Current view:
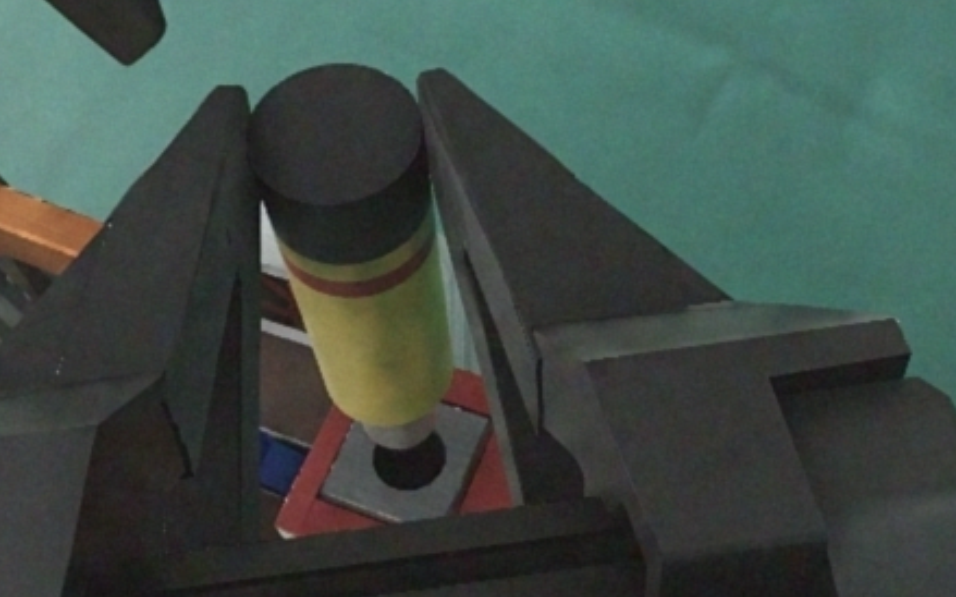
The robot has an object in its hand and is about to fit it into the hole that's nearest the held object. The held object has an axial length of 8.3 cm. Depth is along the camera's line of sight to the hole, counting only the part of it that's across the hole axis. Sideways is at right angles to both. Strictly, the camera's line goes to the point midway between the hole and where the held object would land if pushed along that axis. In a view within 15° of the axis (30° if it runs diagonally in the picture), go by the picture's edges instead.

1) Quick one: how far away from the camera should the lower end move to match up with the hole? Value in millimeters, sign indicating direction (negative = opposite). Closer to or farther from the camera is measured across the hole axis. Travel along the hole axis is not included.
-1.0
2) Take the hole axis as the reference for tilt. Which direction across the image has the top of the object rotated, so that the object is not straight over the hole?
Right
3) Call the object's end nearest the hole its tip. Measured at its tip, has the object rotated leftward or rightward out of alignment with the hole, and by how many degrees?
Leftward, 5°
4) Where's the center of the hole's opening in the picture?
(409, 456)
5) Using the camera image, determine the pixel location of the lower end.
(401, 421)
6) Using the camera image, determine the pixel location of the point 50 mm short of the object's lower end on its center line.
(367, 276)
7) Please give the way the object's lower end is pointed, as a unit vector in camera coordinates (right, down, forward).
[0.05, 0.44, 0.90]
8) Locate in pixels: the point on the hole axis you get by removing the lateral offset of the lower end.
(396, 428)
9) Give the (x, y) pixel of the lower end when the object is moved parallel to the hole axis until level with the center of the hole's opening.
(413, 449)
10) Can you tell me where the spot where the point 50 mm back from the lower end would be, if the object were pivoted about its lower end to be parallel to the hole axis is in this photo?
(340, 282)
